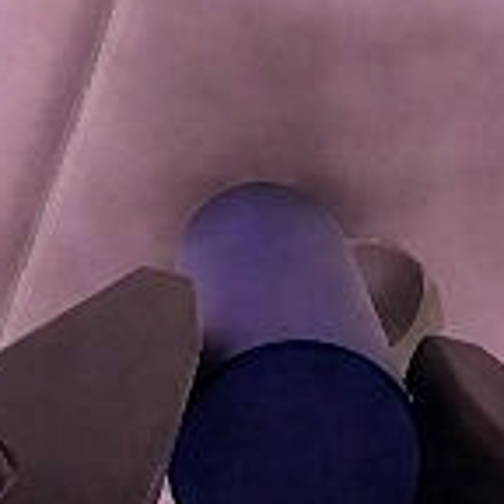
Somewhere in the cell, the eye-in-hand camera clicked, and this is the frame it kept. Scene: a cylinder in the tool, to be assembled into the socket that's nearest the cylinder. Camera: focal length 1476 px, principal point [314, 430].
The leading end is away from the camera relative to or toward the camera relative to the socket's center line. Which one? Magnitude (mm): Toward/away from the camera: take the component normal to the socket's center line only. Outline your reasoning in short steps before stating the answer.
Leading end at [263, 267], socket at [356, 324]
Gap along the axis ≈ 2.3 mm
Pushed straight in, it lands at [262, 260]
Its miss has a component of 84.5 px toward the camera
Scale that way ≈ 10.11 px/mm
Offset = 84.5 / 10.11 = 8.4 mm
=> toward, 8.4 mm
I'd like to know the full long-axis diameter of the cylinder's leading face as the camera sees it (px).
173 px
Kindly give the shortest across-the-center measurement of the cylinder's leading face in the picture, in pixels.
168 px
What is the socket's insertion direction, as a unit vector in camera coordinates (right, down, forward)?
[-0.07, -0.35, 0.93]
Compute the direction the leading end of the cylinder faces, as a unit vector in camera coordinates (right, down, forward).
[-0.07, -0.35, 0.94]
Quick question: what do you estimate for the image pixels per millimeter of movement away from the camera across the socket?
9.9
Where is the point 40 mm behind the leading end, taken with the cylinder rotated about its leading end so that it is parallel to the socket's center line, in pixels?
[283, 412]
